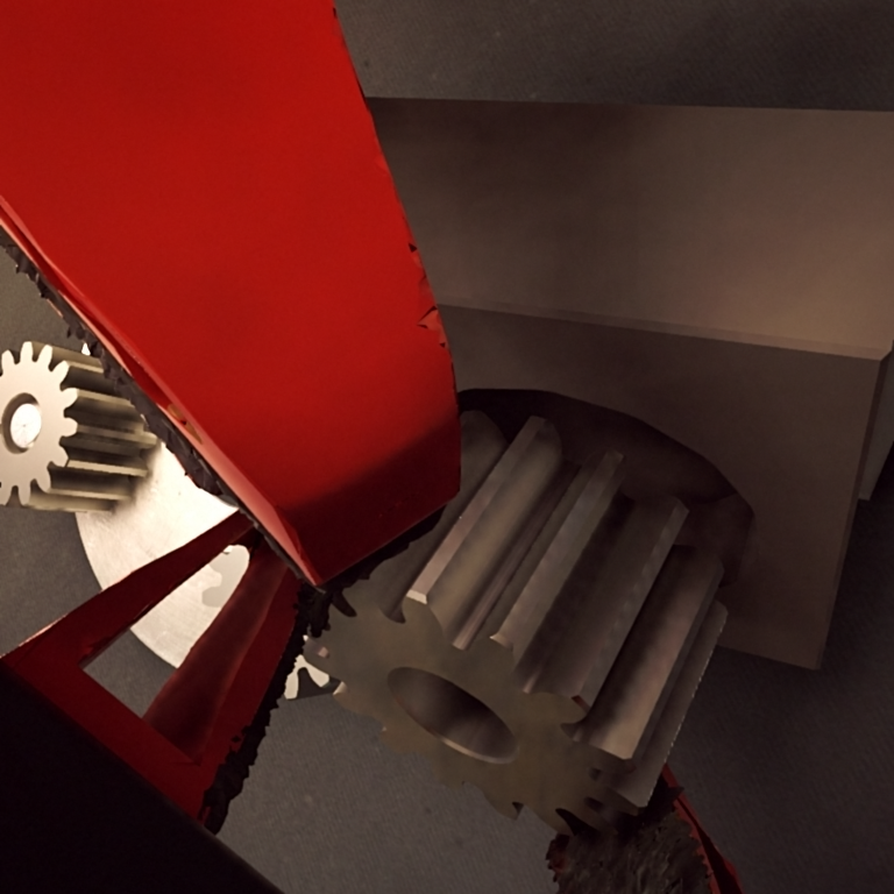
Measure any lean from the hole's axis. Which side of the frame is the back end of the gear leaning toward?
Left
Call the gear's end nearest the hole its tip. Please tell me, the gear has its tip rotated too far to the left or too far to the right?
Too far to the right.
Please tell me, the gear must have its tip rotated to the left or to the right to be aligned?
To the left.
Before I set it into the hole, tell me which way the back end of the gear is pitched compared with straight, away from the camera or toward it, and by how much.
Toward the camera by 8°
